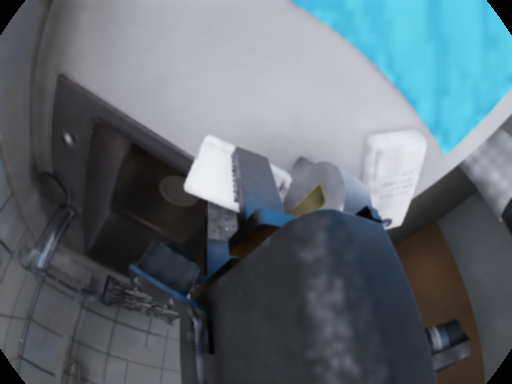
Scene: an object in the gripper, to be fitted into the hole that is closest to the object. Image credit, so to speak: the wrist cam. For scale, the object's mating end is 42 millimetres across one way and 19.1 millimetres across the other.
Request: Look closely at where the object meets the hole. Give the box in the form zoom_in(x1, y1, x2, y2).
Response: zoom_in(160, 80, 400, 320)
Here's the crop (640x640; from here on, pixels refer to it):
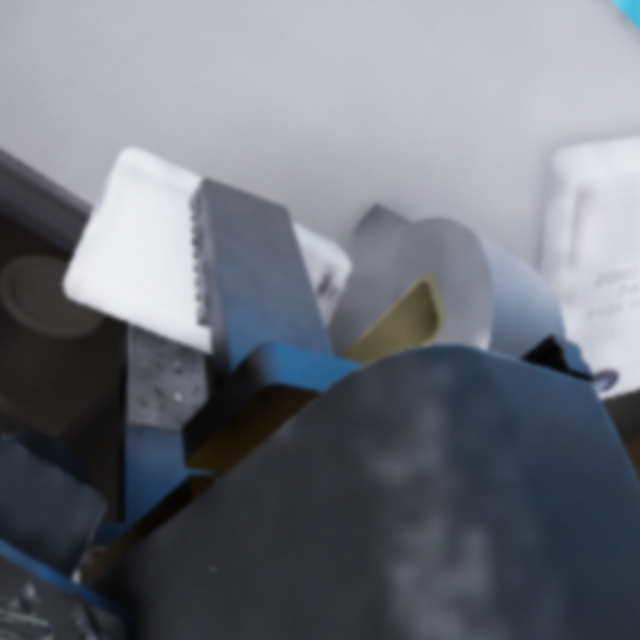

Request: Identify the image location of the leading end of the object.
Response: [314, 314]

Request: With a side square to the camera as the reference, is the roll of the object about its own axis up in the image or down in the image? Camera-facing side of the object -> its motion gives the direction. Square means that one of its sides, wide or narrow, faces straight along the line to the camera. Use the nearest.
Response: down

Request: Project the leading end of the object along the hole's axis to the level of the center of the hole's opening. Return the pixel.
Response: [383, 342]

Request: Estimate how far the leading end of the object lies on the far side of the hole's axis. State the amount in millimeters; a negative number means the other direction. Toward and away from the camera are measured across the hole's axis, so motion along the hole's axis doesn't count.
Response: +2.3

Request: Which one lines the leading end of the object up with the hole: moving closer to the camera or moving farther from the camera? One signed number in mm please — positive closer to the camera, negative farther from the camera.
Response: +2.3

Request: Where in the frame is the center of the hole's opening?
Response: [386, 344]

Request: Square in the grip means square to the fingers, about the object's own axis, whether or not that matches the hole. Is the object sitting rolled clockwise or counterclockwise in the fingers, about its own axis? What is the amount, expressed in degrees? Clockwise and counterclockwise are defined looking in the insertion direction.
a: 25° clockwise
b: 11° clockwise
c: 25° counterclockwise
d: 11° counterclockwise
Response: c

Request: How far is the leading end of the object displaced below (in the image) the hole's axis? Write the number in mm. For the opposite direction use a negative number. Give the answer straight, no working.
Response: -0.2

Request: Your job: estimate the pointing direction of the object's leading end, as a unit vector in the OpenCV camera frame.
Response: [0.87, 0.38, 0.32]

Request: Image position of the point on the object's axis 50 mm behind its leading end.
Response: [157, 244]

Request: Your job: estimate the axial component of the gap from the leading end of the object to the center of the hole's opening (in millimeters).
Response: 25.7 mm

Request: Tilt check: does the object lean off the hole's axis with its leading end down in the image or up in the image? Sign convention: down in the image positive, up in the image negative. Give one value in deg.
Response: +1

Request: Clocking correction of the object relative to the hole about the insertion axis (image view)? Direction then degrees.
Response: CW 26 deg
